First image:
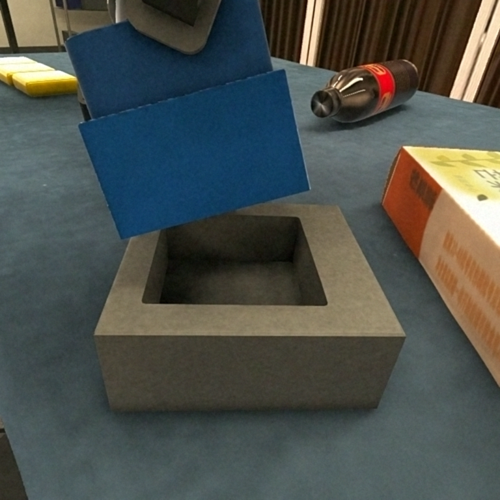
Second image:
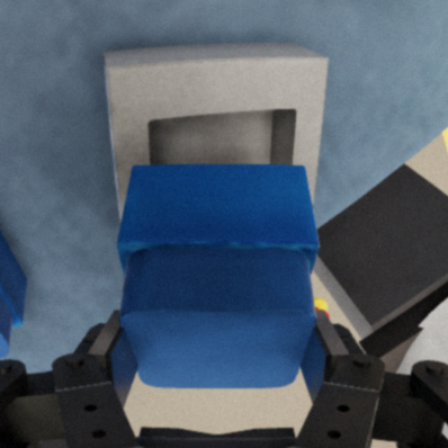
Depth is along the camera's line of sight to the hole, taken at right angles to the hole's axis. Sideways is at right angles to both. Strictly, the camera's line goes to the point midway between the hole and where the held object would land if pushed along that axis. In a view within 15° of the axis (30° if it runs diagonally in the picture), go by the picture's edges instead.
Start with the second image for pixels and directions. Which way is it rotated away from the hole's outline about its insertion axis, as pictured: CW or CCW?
CCW
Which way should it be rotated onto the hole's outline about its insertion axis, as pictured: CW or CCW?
CW
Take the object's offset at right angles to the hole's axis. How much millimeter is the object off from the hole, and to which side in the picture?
11 mm to the left
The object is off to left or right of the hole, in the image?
Left
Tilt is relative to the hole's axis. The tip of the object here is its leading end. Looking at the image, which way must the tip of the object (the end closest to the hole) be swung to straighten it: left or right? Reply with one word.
left
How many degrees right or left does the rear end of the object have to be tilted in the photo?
21.1° right.
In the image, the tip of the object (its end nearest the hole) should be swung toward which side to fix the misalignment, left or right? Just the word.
left
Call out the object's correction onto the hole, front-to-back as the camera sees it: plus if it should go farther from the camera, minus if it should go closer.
-3 mm
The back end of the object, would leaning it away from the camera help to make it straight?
No
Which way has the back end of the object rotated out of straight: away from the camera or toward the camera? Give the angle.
Away from the camera, 8.8°
